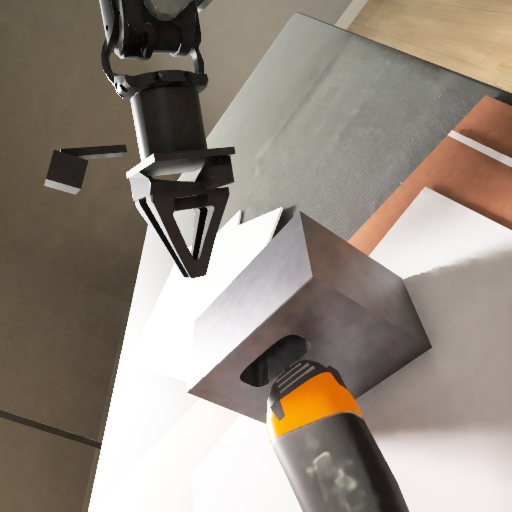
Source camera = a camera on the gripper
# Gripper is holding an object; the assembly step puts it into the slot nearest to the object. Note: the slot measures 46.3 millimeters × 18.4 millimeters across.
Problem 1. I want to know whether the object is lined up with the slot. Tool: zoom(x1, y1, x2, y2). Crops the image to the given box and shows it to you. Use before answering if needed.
zoom(160, 202, 470, 512)
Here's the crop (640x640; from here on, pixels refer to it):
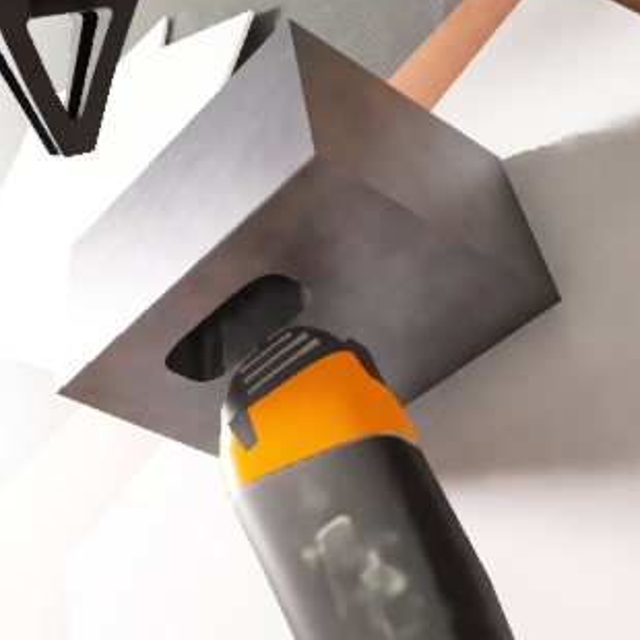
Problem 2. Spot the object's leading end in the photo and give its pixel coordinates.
(274, 355)
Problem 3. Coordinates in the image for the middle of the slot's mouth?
(234, 330)
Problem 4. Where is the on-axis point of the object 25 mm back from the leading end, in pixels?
(308, 438)
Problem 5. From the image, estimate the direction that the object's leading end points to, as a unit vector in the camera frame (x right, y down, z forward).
[-0.24, -0.56, 0.79]
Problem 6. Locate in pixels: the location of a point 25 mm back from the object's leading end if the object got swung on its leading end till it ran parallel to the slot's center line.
(285, 444)
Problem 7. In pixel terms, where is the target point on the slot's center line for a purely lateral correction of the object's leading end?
(236, 349)
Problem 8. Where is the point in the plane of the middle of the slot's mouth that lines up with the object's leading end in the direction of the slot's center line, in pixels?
(272, 336)
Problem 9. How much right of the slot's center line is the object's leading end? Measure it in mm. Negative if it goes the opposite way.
9
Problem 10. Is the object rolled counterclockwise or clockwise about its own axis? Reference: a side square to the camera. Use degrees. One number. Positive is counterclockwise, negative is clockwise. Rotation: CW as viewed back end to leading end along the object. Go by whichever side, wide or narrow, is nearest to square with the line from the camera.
27.2
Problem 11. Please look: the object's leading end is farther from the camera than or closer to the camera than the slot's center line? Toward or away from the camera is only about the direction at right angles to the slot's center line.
farther
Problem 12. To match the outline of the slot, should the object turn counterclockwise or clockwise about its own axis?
counterclockwise
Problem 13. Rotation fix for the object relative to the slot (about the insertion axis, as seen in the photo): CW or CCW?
CCW
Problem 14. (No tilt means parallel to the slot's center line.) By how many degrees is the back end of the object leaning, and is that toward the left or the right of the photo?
12.5°, toward the right.
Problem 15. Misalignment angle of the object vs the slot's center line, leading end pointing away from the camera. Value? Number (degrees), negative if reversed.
1.7
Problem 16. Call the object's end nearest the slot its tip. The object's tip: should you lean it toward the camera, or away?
toward
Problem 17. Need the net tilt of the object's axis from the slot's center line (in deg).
12.6
